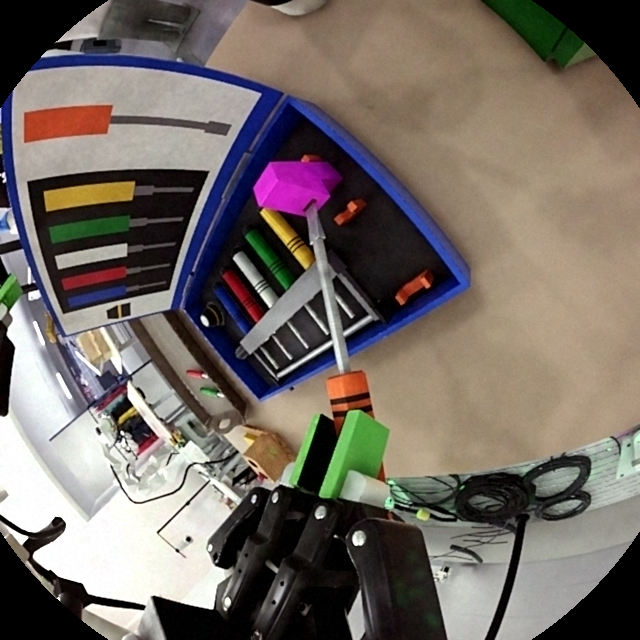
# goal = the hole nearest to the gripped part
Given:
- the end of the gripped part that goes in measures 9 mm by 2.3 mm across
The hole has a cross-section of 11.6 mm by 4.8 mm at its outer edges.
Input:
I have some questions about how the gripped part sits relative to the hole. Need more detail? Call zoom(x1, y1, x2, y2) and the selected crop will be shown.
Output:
zoom(270, 160, 370, 260)
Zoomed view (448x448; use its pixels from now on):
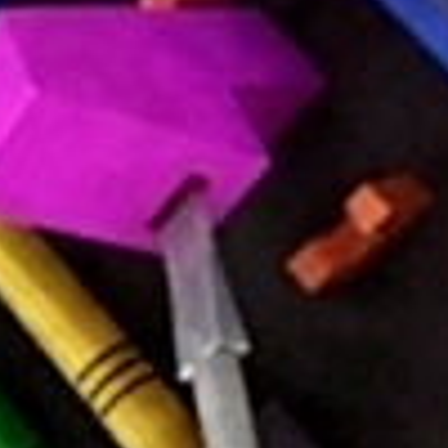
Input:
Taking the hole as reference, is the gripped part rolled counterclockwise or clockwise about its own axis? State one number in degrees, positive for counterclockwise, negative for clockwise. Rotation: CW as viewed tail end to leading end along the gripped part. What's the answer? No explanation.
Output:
5
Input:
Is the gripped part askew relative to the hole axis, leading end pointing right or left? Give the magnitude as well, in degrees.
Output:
Right, 10 degrees
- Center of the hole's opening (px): (179, 204)
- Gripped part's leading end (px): (180, 212)
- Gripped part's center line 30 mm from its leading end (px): (219, 391)
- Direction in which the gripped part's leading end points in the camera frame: [-0.18, -0.94, 0.28]
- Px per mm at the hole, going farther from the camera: 4.6
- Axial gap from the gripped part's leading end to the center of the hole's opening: 2 mm
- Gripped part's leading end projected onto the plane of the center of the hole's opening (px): (176, 204)
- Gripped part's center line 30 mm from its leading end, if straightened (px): (258, 379)
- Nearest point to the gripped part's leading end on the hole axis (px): (183, 212)
